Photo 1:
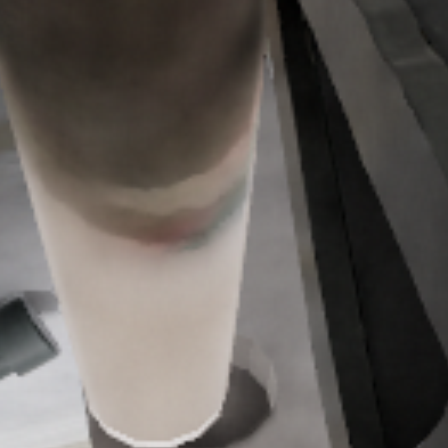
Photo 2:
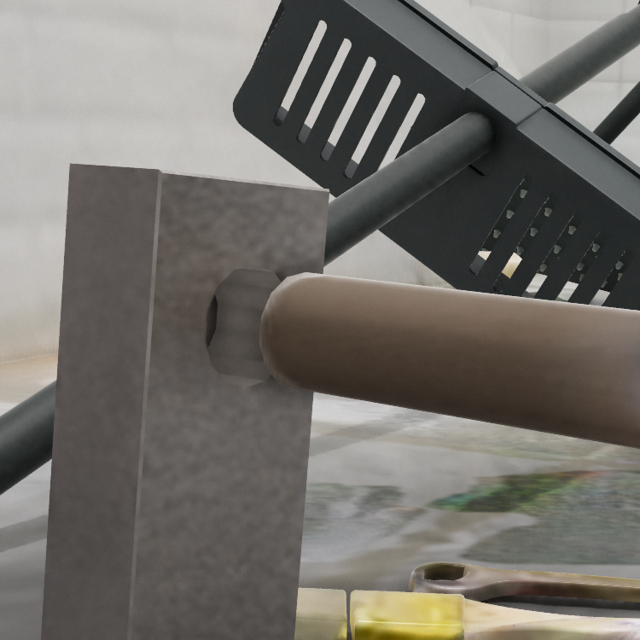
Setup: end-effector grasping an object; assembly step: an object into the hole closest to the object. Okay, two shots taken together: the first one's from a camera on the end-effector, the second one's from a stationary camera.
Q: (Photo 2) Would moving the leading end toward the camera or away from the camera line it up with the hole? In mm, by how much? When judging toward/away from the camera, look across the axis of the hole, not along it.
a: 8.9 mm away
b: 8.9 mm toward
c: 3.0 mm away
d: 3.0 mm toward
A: b
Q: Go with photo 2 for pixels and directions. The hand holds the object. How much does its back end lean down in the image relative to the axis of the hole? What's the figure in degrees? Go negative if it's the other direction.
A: 0
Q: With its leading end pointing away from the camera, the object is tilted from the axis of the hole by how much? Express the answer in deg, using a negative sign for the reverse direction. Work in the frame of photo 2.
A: 0
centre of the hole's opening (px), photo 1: [204, 388]
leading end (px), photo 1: [156, 387]
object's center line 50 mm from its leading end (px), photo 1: [140, 308]
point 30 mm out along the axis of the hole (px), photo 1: [203, 346]
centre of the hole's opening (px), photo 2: [250, 326]
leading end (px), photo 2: [299, 330]
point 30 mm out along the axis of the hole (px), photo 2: [352, 341]
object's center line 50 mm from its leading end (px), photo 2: [479, 355]
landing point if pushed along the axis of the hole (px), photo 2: [278, 327]
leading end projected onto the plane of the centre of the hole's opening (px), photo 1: [157, 395]
